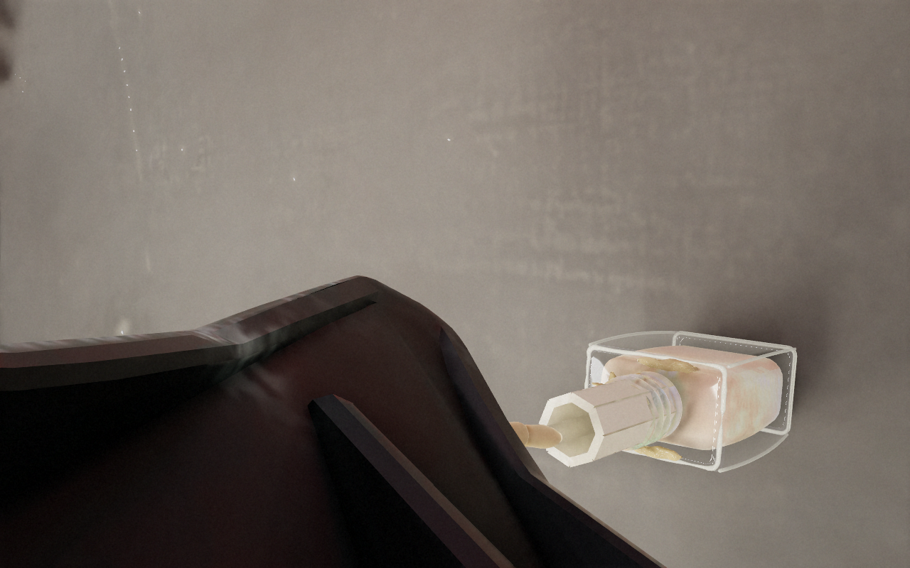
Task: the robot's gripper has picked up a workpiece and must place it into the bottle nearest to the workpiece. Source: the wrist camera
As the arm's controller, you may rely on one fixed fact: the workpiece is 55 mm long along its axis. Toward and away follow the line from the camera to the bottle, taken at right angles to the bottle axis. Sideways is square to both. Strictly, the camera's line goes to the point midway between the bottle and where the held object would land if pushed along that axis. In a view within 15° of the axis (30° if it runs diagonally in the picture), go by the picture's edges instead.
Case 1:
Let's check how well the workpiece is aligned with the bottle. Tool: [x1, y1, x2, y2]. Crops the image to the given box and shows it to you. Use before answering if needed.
[500, 360, 640, 500]
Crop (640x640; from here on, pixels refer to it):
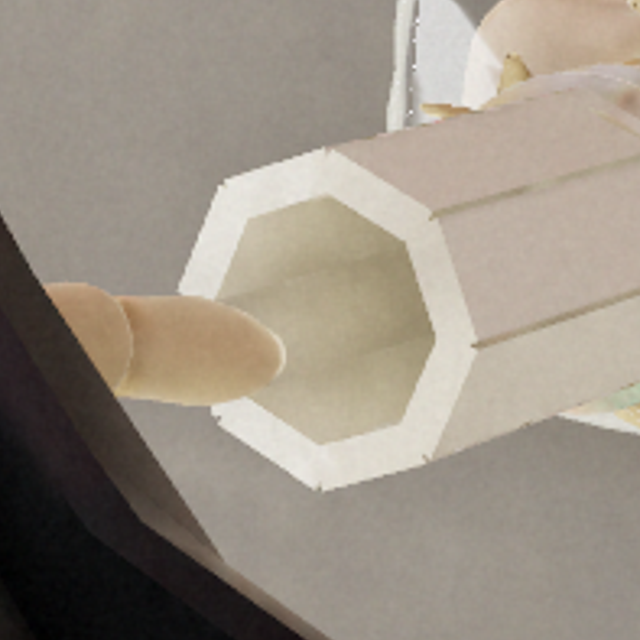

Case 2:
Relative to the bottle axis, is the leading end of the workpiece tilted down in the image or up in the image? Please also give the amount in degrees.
down, 10°

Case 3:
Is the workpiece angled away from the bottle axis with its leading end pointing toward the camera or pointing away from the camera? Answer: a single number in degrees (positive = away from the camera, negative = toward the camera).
+6

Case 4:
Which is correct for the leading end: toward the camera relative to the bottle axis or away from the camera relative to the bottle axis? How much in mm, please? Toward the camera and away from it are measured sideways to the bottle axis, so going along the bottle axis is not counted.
0 mm
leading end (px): [252, 353]
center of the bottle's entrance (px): [324, 319]
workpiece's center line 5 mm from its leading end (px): [173, 349]
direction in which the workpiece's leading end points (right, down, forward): [0.58, 0.16, 0.80]
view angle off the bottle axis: 32°
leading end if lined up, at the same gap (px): [238, 346]
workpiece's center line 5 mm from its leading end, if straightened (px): [166, 380]
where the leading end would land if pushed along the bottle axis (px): [338, 326]
